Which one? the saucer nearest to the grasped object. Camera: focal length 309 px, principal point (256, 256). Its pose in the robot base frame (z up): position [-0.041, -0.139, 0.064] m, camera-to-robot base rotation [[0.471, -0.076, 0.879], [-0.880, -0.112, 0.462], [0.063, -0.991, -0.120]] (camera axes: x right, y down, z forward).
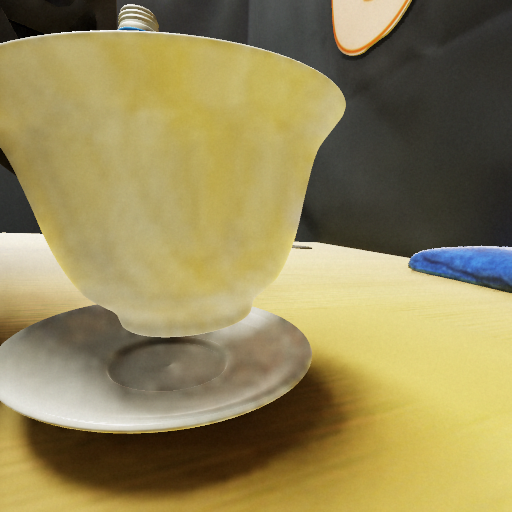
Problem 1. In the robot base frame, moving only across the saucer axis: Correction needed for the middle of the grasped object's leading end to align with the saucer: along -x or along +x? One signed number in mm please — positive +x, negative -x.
6.1

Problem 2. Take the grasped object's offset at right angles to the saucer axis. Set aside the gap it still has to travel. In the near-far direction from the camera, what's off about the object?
It's too near the camera.

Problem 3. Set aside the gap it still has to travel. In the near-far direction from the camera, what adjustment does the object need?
Move it farther from the camera.

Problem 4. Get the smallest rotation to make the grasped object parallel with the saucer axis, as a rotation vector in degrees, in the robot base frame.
[5, 4, 0]

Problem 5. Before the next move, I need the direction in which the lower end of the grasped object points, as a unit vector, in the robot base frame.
[0.06, -0.08, -0.99]

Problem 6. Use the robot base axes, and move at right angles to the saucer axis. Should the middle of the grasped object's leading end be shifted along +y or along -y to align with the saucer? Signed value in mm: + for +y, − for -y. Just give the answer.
11.9
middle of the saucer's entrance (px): (171, 333)
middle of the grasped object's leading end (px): (188, 312)
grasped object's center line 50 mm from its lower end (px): (175, 133)
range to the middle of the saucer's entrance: 10.9 cm
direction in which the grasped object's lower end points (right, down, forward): [0.04, 0.99, 0.14]
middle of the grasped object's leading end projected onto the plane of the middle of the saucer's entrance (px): (187, 348)
